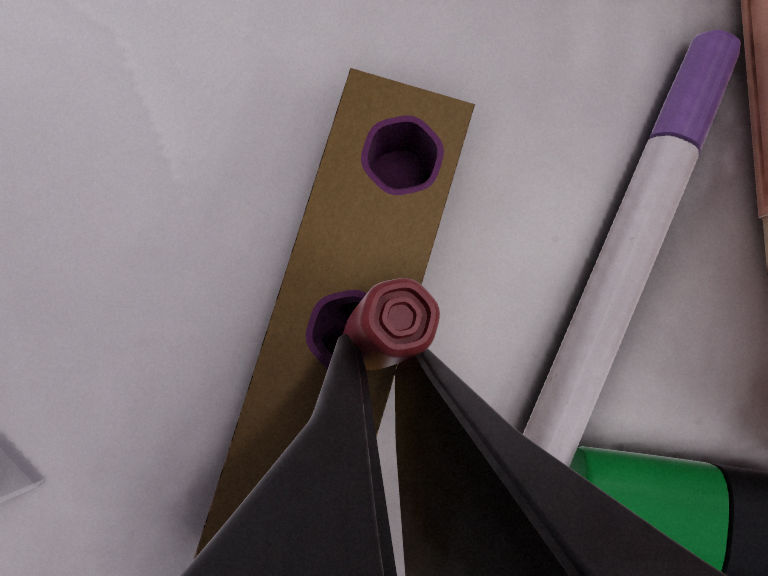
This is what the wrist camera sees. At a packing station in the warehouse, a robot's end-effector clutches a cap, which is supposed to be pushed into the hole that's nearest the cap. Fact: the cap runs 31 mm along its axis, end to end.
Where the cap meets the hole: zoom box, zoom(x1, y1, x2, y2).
zoom(260, 240, 480, 460)
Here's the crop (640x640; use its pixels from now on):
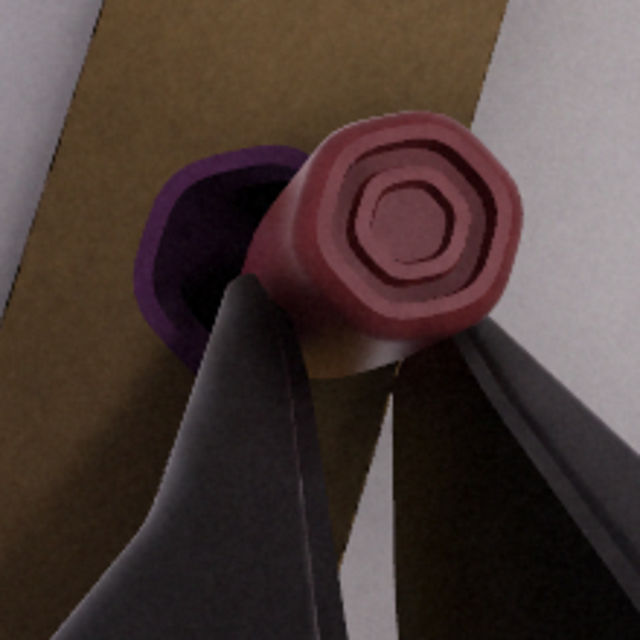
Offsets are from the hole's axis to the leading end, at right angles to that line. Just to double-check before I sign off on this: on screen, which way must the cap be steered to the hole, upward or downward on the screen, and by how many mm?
Upward, 1.3 mm
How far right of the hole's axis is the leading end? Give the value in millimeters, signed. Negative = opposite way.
+5.1
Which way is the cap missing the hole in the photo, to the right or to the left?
It's missing it to the right.
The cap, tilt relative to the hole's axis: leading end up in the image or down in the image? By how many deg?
down, 6°
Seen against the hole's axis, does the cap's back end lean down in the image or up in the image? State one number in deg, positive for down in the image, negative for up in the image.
-6
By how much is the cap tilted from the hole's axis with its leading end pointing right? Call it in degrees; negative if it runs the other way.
-8
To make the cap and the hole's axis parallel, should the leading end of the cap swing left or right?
right
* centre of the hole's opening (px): (257, 266)
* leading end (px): (331, 285)
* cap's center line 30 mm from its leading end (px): (412, 221)
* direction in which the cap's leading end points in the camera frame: [-0.15, 0.19, 0.97]
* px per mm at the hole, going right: 14.5
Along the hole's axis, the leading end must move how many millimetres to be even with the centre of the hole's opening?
Unclear when looking along the axis: probably 0 to 12 mm. A look from the side would help.
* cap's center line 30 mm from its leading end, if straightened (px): (324, 283)
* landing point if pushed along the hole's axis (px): (332, 285)
